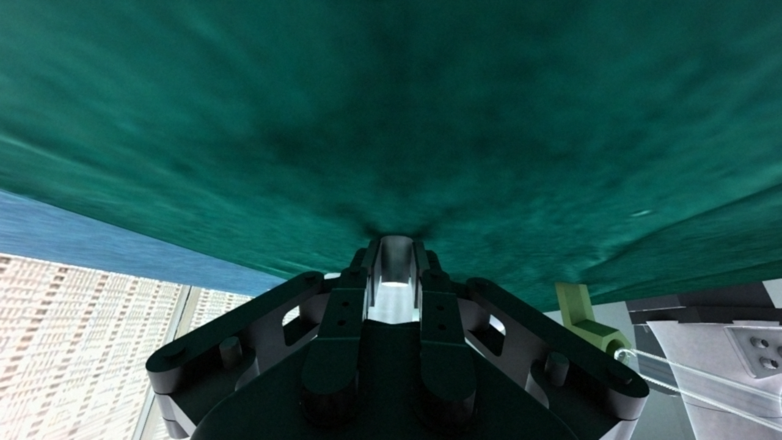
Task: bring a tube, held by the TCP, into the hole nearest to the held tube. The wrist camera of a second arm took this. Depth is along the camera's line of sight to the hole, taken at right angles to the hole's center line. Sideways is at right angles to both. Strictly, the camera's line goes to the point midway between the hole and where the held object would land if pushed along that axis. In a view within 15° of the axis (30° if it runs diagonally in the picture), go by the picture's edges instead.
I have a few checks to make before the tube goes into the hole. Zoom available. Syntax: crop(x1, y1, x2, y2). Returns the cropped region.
crop(510, 240, 710, 440)
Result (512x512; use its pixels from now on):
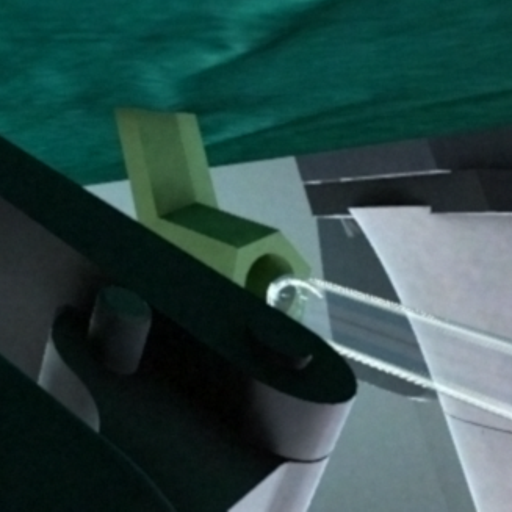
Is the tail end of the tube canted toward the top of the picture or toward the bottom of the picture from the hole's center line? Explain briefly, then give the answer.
Leading end at (273, 295)
30 mm back along its center line: (391, 337)
If it were straight, that would be at (388, 345)
The difference has a component of 8.4 px toward the top of the picture
At about 3.61 px/mm, that's 8.4 / 3.61 = 2.3 mm
Its tail end leans asin(2.3 / 30) = 4° that way, so its leading end points toward the bottom of the picture
Answer: up
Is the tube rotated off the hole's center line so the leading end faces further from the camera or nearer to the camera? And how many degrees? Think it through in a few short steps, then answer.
Leading end at (273, 295)
30 mm back along its center line: (391, 337)
If it were straight, that would be at (388, 345)
The difference has a component of 1.5 px further from the camera
At about 2.69 px/mm, that's 1.5 / 2.69 = 0.6 mm
Its tail end leans asin(0.6 / 30) = 1° that way, so its leading end points nearer to the camera
Answer: 1° nearer
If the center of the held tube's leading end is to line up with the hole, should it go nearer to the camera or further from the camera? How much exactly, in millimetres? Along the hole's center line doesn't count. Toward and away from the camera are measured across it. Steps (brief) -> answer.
Leading end at (273, 295), hole at (270, 286)
Gap along the axis ≈ 10.8 mm
Pushed straight in, it lands at (239, 281)
Its miss has a component of 31.2 px nearer to the camera
Scale that way ≈ 2.32 px/mm
Offset = 31.2 / 2.32 = 13.4 mm
Answer: 13.4 mm further
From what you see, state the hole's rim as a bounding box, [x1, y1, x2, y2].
[244, 253, 296, 321]
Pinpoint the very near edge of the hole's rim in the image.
(245, 276)
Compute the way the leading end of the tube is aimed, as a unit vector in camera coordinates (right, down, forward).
[-0.27, 0.11, 0.96]
